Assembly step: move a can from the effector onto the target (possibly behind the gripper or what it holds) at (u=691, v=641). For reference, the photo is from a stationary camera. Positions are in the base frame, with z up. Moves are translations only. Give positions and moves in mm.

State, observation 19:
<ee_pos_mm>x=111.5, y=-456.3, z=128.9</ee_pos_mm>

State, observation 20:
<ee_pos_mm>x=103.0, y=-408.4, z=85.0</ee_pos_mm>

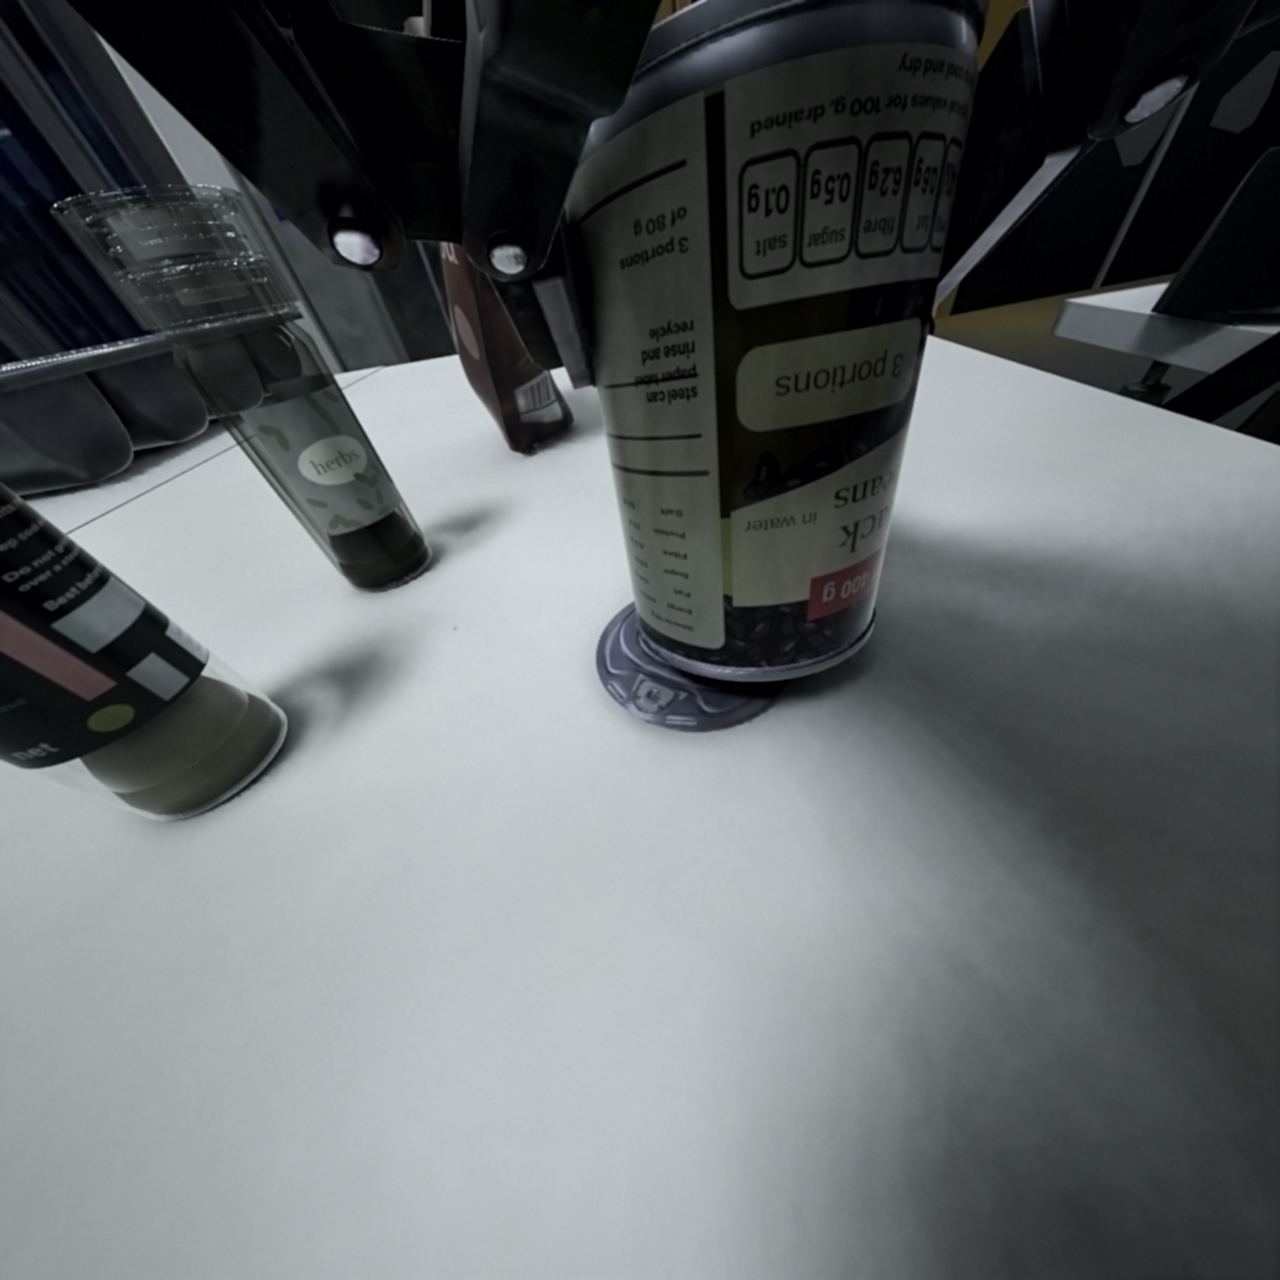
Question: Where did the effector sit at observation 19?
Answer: x=111.5, y=-456.3, z=128.9

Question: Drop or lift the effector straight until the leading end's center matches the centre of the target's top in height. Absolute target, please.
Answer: x=103.0, y=-408.4, z=77.2

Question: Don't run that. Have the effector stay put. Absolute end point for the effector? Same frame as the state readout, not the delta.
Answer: x=103.0, y=-408.4, z=85.0
